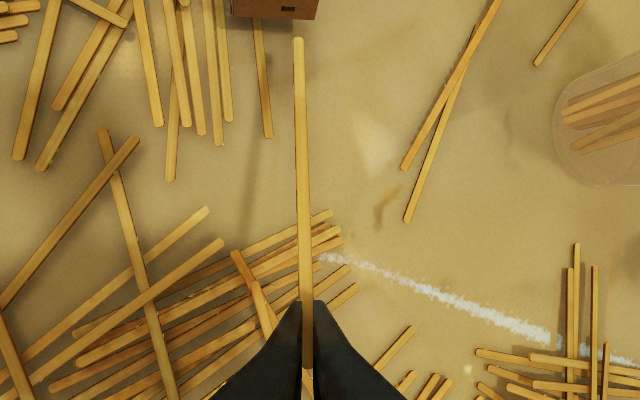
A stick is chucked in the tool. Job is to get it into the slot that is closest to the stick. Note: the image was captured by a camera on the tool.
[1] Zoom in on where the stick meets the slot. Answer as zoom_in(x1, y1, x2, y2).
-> zoom_in(240, 0, 360, 120)
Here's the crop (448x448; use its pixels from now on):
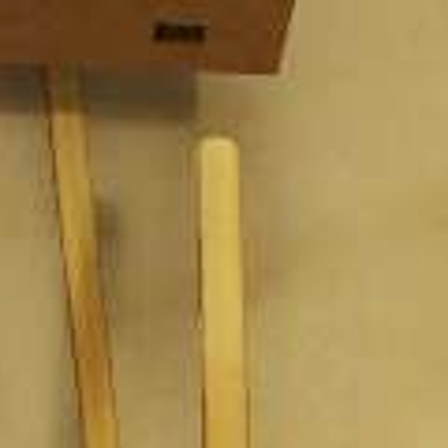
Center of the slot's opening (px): (179, 33)
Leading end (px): (217, 141)
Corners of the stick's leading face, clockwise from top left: (198, 135), (237, 139), (235, 148), (197, 143)
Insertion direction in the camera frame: [-0.16, -0.94, 0.31]
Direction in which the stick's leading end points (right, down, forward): [-0.04, -0.95, 0.32]
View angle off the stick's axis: 46°
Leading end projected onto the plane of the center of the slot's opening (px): (199, 35)
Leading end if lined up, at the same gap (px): (196, 140)

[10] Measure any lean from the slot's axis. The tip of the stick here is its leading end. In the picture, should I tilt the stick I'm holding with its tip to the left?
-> Yes

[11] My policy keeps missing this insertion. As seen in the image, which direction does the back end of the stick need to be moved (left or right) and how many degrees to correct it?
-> Right, 6 degrees

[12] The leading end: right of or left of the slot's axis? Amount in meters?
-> Right, 0.002 m

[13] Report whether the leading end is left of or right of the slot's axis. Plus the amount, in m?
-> Right, 0.002 m

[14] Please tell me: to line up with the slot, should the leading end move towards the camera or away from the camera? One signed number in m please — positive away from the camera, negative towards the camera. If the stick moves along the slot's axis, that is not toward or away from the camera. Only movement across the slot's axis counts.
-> -0.001
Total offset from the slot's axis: 0.002 m
